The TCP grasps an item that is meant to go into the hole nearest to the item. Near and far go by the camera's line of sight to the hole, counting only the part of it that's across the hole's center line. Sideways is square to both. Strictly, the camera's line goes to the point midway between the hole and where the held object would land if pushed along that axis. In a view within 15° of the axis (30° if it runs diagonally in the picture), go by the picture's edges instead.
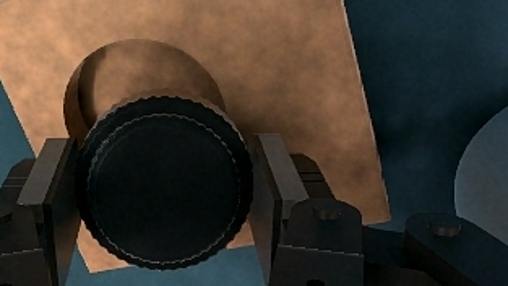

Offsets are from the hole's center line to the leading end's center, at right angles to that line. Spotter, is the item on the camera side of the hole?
No
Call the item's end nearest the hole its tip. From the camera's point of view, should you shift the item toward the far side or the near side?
The near side
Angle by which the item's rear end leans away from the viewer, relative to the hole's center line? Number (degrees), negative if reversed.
-18
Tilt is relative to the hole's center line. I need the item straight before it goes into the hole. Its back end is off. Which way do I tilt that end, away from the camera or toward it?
Away from the camera.
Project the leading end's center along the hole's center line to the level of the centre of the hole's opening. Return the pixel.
[170, 154]
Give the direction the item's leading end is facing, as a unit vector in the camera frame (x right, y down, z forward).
[0.01, -0.24, 0.97]
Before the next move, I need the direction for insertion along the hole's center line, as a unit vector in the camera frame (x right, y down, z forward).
[0.19, -0.47, 0.86]
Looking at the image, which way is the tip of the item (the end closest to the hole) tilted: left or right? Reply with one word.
left
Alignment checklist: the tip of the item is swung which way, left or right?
left
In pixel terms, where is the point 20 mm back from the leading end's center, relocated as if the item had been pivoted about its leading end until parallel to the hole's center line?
[147, 213]
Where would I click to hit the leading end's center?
[164, 170]
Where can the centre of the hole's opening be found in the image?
[143, 120]
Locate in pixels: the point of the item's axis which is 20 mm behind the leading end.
[164, 193]
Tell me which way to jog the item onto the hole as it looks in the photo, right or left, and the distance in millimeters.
Left, 10.0 millimeters
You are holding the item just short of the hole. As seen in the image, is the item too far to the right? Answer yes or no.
Yes
